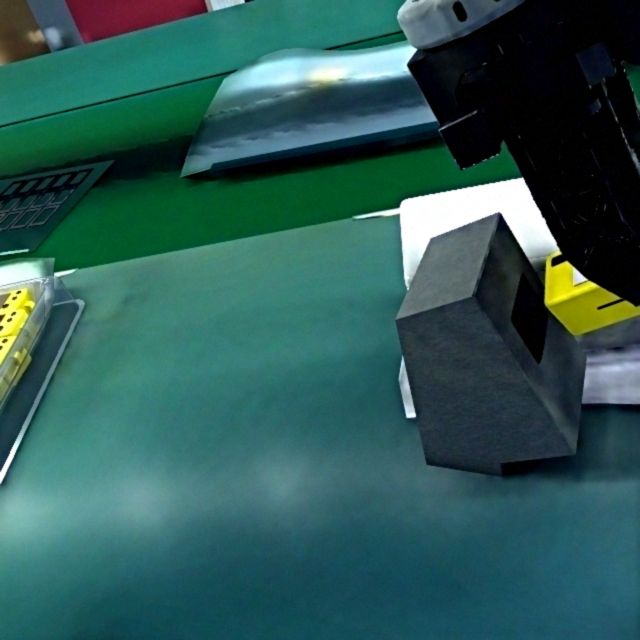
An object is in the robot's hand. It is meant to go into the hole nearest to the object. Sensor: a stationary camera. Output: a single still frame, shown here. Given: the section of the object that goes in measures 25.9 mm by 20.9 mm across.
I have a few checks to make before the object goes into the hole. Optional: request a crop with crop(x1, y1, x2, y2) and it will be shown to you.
crop(420, 200, 640, 420)
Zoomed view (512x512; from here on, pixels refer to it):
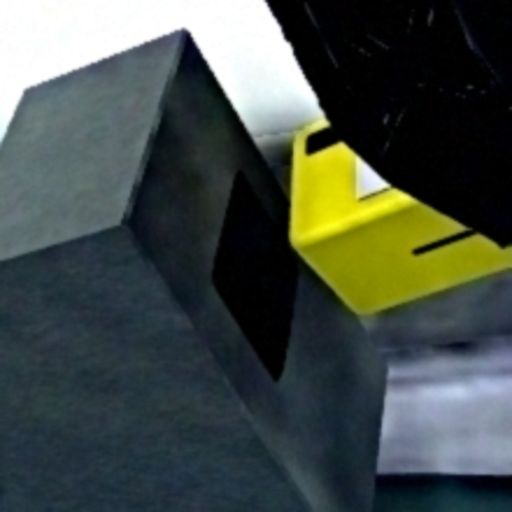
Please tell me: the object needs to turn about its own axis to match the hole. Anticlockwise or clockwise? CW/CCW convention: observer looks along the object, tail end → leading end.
clockwise
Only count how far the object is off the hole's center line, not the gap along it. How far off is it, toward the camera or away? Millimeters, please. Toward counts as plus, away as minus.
-10 mm
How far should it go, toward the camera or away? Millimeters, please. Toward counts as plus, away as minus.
+10 mm
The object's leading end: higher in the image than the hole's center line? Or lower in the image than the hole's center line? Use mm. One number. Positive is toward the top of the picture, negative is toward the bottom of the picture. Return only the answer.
5
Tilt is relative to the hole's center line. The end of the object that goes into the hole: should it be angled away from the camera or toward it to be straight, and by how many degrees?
Toward the camera, 4°
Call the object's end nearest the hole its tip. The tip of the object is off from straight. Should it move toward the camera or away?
toward
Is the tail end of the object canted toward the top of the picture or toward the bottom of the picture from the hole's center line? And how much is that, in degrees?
6° up
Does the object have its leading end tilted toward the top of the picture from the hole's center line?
no
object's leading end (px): [322, 225]
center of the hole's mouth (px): [258, 274]
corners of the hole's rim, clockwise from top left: [237, 164], [301, 270], [279, 390], [209, 279]
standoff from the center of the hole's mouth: 8 mm
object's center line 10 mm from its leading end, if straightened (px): [385, 207]
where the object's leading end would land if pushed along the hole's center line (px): [272, 239]
